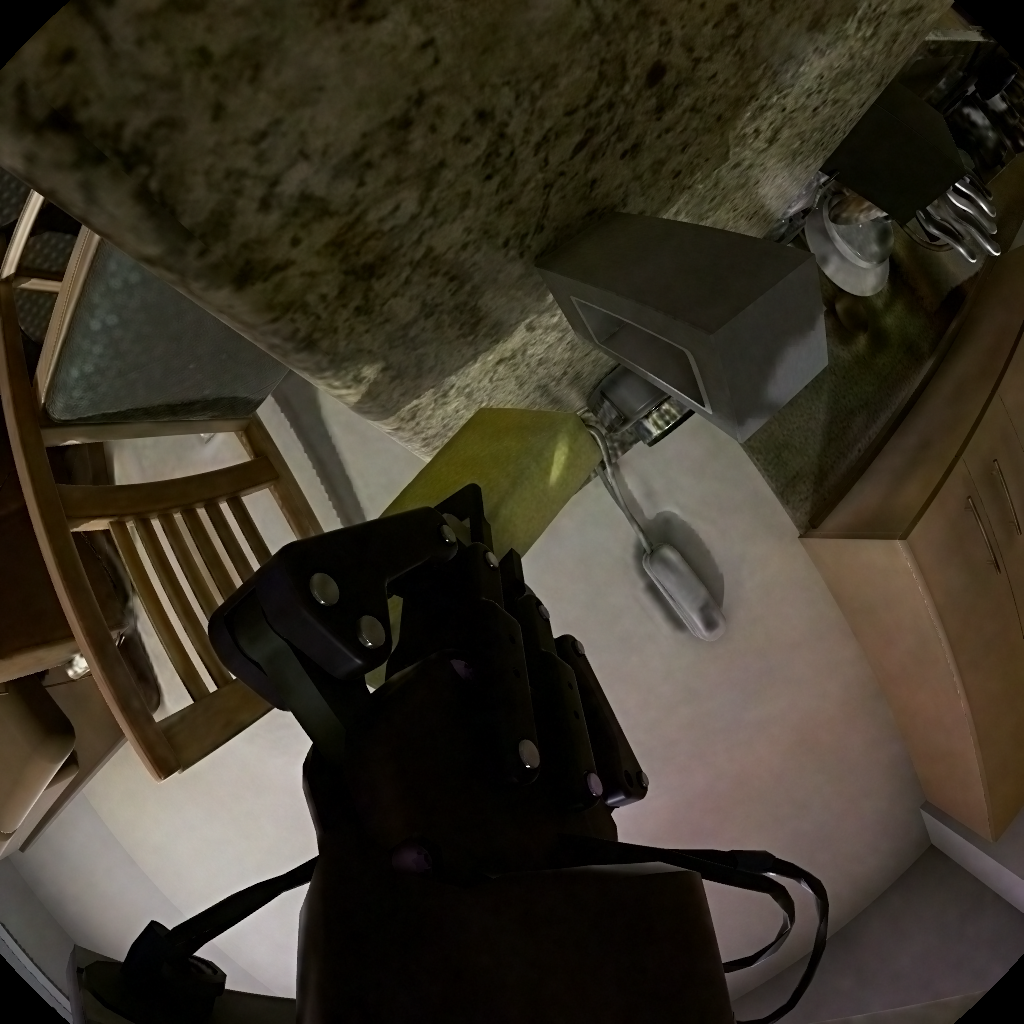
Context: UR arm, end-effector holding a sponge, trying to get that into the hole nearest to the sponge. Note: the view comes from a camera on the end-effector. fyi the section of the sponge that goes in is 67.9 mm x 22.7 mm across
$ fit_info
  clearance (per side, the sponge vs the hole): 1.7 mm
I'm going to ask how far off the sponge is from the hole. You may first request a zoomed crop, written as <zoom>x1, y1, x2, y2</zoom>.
<zoom>440, 190, 810, 560</zoom>
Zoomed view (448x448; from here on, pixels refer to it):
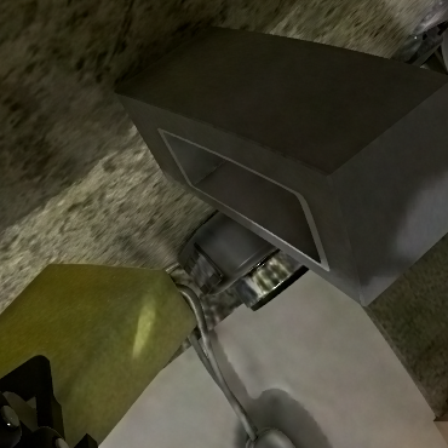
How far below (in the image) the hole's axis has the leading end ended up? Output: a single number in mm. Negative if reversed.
+1.3
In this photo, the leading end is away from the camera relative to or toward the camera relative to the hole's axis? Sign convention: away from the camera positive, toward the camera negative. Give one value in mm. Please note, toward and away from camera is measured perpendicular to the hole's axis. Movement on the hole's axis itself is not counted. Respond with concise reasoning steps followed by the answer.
Leading end at (117, 286), hole at (234, 188)
Gap along the axis ≈ 46.6 mm
Pushed straight in, it lands at (220, 205)
Its miss has a component of 21.8 px away from the camera
Scale that way ≈ 0.92 px/mm
Offset = 21.8 / 0.92 = 23.7 mm
Answer: +23.7
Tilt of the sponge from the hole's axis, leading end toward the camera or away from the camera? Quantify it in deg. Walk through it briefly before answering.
If it were straight, the sponge would be seen about 86° from end-on
It's seen about 66° from end-on
Its rear end leans 86 - 66 = 20° toward the camera, so its leading end points away from the camera
Answer: away, 20°
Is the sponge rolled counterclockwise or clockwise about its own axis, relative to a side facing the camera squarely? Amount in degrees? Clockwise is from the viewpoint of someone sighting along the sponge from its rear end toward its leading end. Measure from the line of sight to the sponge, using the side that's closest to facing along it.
clockwise, 29°
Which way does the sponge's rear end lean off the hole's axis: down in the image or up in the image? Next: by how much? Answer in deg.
down, 8°
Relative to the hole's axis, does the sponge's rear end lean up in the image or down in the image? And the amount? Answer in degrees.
down, 8°
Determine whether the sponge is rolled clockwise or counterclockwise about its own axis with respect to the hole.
counterclockwise
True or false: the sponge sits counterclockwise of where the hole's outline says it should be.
True.
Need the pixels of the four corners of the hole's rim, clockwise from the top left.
(161, 130), (298, 195), (322, 265), (191, 185)
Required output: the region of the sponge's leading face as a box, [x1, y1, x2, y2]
[50, 260, 201, 320]
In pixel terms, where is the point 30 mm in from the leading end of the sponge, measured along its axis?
(61, 348)
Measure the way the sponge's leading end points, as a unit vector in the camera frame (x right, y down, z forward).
[0.63, -0.74, 0.25]
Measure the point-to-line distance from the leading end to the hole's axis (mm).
23.8 mm
